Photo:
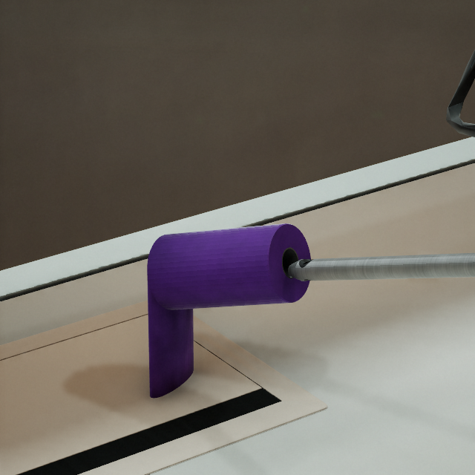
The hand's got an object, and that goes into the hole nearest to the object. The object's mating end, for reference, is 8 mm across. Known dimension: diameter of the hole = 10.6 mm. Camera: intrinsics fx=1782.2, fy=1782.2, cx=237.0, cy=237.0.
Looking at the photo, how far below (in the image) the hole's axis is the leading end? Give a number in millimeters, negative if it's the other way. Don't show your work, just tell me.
2.8
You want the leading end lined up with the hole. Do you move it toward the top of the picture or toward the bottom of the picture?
up
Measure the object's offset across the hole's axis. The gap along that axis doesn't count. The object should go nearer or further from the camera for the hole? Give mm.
Further, 1.2 mm.
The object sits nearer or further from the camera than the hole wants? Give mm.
Nearer, 1.2 mm.
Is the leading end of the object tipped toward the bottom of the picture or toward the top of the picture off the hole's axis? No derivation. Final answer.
up
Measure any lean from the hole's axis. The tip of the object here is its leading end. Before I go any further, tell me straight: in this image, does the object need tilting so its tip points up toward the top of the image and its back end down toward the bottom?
No
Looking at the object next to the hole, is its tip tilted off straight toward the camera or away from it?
Its tip is tilted off away from the camera.
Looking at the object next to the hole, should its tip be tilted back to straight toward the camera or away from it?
Its tip should be tilted back toward the camera.
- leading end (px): (291, 270)
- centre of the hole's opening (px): (290, 263)
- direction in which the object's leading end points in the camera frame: [-0.65, 0.03, 0.76]
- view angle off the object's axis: 42°
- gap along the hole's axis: 1.2 mm
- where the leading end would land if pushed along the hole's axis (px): (289, 270)
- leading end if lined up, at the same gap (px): (293, 262)
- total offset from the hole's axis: 3.0 mm
